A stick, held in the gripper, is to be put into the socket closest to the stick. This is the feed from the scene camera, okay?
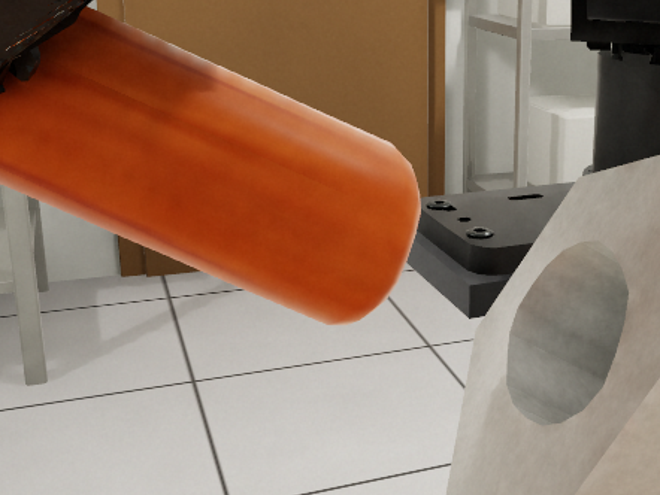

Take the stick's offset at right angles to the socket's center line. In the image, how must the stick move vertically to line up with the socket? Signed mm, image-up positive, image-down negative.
+0.6 mm

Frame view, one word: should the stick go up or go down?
up

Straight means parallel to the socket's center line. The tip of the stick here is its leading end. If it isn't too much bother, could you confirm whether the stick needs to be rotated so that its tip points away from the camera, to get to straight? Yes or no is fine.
No

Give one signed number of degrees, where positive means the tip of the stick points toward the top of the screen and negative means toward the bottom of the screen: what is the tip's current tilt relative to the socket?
3

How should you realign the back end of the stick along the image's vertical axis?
Tilt it up
